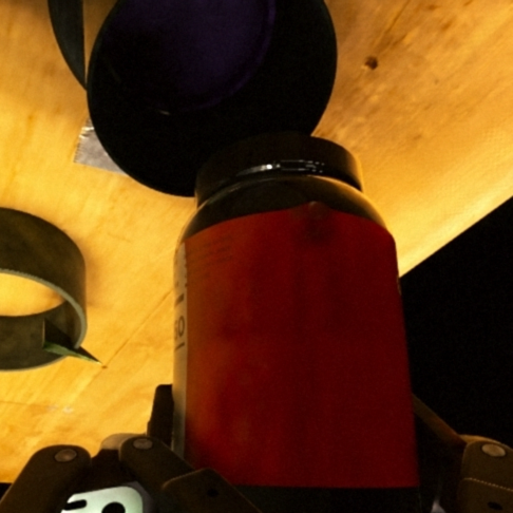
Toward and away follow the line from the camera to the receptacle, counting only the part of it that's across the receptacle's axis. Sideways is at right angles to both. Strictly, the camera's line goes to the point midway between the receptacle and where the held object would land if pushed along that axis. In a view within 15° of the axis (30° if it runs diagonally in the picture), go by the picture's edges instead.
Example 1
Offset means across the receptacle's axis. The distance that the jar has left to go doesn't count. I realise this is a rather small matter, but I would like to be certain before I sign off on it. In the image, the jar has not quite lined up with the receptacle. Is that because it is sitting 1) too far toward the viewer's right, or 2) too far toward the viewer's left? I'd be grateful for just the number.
1
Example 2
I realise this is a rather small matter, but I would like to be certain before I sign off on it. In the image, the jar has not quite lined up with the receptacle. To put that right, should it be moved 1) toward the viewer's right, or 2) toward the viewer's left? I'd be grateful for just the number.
2
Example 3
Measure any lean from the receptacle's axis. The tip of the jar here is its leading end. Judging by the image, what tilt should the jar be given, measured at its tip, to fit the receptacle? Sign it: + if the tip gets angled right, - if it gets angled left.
-14.1°
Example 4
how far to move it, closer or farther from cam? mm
closer, 30.4 mm
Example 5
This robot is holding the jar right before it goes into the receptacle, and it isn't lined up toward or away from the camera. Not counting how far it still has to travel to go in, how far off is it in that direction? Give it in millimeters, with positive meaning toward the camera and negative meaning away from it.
-30.4 mm
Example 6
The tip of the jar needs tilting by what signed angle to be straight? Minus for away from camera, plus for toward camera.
-15.4°
